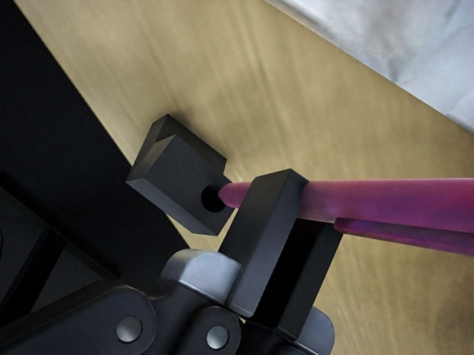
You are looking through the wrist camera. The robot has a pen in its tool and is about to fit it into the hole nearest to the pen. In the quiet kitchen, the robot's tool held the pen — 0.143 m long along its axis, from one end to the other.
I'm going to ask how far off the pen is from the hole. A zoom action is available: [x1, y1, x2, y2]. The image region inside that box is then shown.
[160, 140, 260, 240]
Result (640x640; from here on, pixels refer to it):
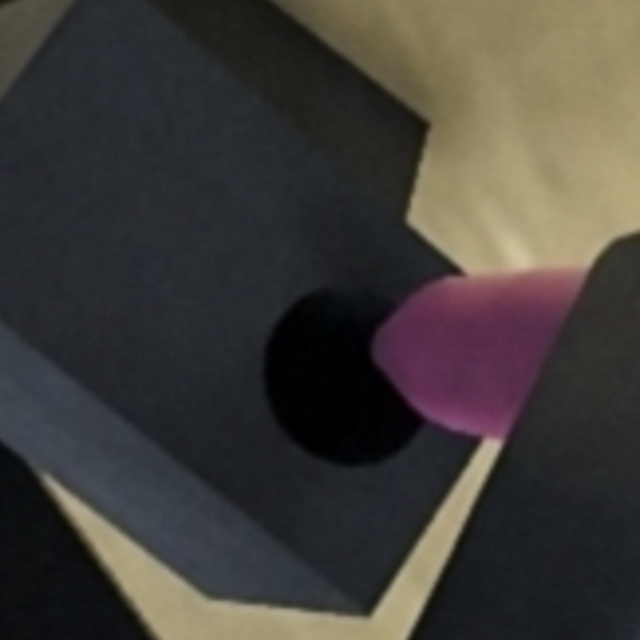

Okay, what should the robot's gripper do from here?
Swing the pen's rear end 2.8° toward the top of the picture and 6.7° away from the viewer, pivoting on its leading end. Move the pen 1.6 mm toward the bottom of the picture and 2.2 mm toward the viewer. Then slide it straight in.
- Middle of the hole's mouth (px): (349, 375)
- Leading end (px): (391, 348)
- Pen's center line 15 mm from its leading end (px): (476, 354)
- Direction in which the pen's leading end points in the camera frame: [-0.37, 0.01, 0.93]
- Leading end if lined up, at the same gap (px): (362, 375)
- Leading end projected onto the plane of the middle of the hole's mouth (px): (378, 349)
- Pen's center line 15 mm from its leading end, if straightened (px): (502, 340)
